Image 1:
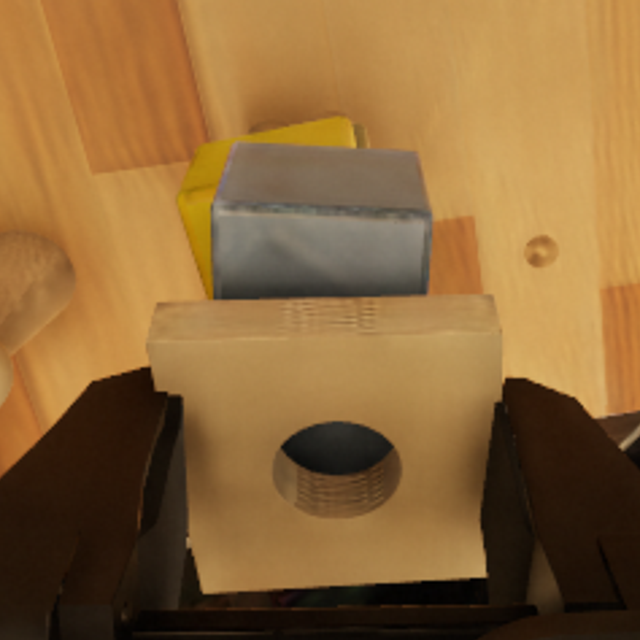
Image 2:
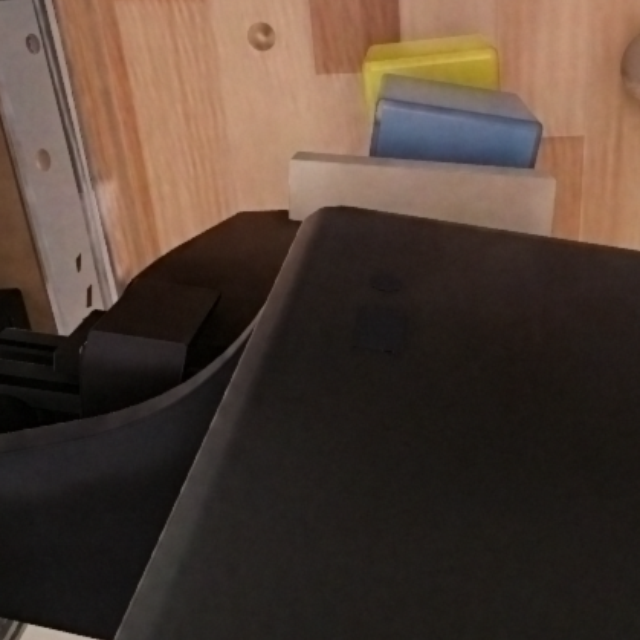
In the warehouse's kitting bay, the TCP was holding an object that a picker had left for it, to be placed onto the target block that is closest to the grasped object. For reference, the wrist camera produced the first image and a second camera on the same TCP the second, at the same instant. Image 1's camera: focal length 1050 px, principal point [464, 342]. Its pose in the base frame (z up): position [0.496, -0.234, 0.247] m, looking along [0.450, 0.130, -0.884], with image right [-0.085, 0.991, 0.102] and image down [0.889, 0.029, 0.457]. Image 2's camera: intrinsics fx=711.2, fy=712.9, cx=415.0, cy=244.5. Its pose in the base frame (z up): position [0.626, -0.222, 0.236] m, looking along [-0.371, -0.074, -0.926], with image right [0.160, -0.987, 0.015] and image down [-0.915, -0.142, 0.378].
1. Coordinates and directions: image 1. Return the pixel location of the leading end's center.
[340, 427]

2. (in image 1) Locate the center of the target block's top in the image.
[318, 407]

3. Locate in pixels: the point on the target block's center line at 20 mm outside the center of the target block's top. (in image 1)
[315, 488]

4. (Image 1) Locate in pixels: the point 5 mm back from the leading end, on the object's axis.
[340, 450]

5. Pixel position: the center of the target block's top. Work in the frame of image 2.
[432, 271]

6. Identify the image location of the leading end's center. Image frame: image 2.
[416, 281]

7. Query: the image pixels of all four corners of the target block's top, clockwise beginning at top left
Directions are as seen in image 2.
[376, 97], [547, 124], [479, 416], [334, 397]

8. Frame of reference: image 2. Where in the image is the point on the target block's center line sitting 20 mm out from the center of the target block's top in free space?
[437, 323]

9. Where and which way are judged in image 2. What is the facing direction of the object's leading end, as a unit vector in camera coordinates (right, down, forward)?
[-0.03, -0.26, 0.96]

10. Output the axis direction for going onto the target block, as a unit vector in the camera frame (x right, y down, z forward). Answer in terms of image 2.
[-0.01, -0.38, 0.93]

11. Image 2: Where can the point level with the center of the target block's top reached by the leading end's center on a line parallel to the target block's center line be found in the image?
[416, 269]

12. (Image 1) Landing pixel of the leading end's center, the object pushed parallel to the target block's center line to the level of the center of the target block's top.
[340, 407]

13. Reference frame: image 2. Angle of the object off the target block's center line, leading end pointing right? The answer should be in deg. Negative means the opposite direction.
-1

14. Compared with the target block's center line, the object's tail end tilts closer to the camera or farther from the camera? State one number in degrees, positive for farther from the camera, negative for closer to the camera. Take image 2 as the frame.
-7

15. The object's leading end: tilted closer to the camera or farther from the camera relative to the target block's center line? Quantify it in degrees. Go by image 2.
Farther, 7 degrees

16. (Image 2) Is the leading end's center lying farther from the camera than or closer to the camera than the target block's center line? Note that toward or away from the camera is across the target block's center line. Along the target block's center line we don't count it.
Closer

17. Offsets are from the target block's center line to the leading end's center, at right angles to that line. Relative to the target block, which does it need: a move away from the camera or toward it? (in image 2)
away

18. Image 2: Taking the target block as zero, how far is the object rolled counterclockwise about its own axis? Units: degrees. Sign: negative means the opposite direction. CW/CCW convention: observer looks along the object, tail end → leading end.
6

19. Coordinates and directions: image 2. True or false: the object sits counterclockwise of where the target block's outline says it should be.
True.

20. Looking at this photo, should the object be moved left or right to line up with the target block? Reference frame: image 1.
It should be moved left.

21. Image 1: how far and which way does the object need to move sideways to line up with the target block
3.1 mm left
